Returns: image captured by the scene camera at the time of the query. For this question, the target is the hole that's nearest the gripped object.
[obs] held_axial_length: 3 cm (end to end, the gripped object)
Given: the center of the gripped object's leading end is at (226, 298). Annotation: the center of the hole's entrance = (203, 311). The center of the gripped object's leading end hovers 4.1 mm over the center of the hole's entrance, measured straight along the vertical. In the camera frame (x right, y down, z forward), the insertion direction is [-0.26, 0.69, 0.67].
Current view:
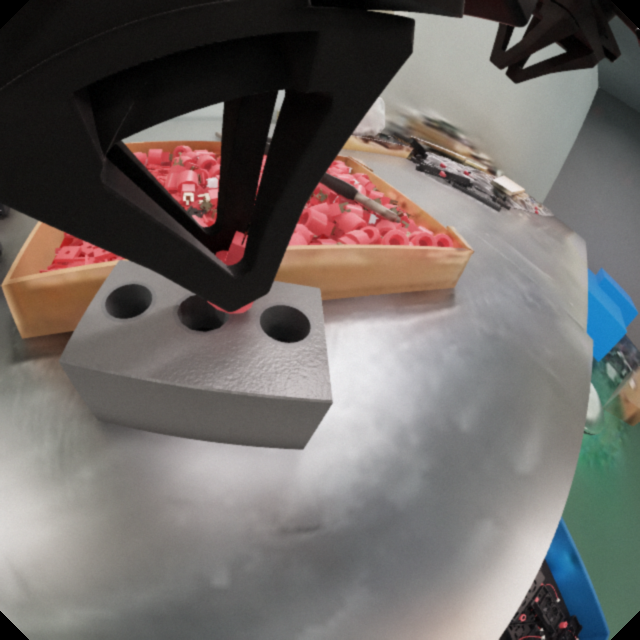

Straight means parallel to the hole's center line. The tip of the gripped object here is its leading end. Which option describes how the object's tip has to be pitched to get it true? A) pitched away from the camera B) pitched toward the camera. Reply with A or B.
A
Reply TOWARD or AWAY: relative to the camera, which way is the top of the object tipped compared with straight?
AWAY
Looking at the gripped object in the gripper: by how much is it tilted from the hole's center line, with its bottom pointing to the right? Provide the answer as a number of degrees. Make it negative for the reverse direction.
-14.3
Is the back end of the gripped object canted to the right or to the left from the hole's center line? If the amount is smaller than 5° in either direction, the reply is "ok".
right
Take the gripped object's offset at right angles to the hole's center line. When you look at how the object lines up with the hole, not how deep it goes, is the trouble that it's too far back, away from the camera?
Yes
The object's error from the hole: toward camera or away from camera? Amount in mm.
Away from camera, 2.5 mm.
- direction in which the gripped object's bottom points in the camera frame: [-0.46, 0.74, 0.49]
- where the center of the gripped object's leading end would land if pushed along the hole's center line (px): (226, 306)
